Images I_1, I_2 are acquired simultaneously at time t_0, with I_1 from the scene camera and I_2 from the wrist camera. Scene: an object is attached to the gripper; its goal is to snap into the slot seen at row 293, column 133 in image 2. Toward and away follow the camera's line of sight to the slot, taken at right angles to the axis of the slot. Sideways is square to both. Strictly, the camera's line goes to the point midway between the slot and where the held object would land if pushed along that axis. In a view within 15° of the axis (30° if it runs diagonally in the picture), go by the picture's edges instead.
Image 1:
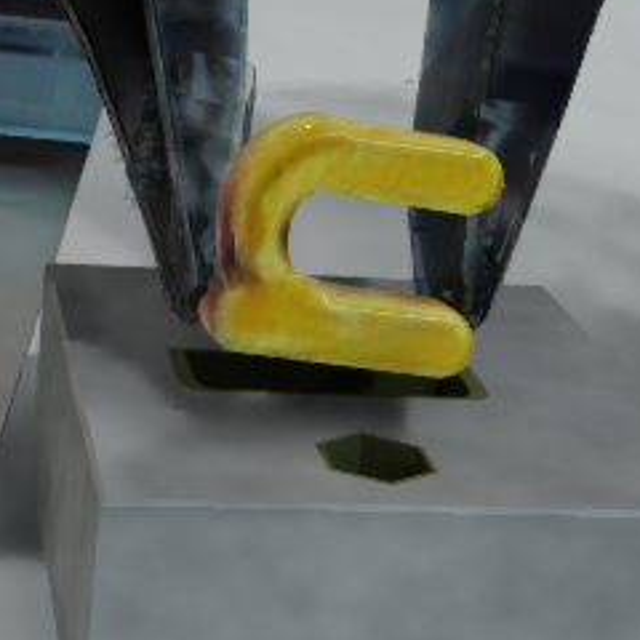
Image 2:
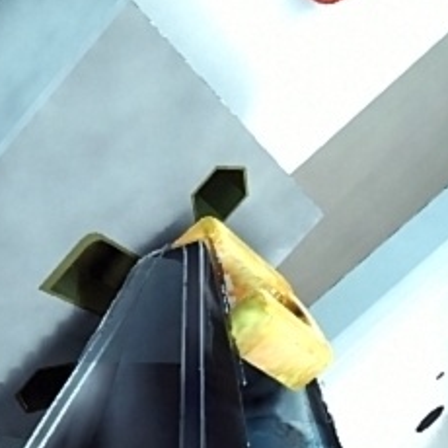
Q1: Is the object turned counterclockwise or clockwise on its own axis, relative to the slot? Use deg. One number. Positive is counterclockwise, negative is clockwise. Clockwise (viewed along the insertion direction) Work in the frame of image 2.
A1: -1.3

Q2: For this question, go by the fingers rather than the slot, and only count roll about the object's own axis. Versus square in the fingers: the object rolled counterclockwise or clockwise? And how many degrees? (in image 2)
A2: 0.1° clockwise

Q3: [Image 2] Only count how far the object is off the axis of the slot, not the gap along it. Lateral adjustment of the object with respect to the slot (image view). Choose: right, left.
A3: Left

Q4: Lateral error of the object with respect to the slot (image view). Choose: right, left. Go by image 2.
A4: Right
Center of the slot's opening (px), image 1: [328, 373]
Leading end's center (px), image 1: [330, 360]
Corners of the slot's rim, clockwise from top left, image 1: [183, 350], [448, 360], [476, 397], [198, 388]
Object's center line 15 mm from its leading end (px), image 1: [361, 195]
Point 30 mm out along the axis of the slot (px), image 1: [366, 70]
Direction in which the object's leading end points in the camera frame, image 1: [-0.17, 0.96, 0.22]
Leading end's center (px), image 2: [229, 258]
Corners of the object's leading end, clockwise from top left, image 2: [167, 240], [204, 205], [282, 274], [250, 302]
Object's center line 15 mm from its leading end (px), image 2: [276, 328]
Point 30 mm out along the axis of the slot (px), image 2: [243, 438]
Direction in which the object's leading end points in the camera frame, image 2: [-0.41, -0.64, 0.65]
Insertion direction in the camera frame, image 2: [-0.55, -0.58, 0.60]
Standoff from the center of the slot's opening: 7 mm
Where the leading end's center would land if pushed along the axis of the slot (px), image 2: [206, 234]
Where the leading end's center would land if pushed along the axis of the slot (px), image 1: [321, 429]

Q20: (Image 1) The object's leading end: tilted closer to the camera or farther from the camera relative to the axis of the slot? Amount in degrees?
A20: 8.6° closer

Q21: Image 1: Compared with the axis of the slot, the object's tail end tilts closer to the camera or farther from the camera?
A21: Farther
